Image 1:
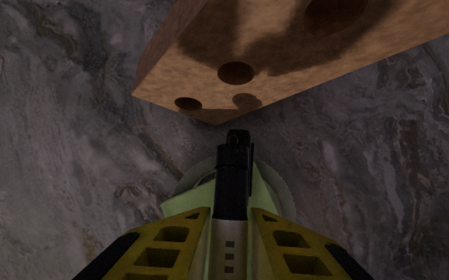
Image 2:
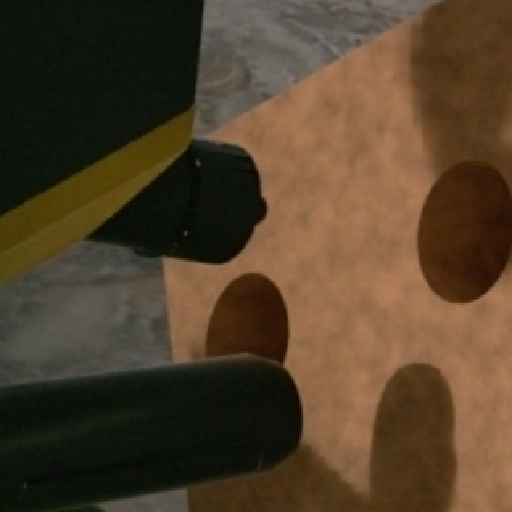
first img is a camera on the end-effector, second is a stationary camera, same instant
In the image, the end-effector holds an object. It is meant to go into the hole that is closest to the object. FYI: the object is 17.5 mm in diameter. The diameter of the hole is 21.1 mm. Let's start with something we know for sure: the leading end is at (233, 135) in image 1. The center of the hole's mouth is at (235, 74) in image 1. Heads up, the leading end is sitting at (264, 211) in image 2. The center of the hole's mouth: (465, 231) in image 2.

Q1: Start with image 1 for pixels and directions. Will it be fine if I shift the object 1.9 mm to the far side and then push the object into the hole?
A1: No. That move goes the wrong way. Move the object 1.9 mm to the near side. Then push it straight in.
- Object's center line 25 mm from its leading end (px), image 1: (231, 183)
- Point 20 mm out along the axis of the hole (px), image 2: (359, 214)
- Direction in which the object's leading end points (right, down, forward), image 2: [0.72, 0.15, 0.67]
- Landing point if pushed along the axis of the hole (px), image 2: (460, 243)
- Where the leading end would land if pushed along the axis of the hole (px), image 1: (235, 76)
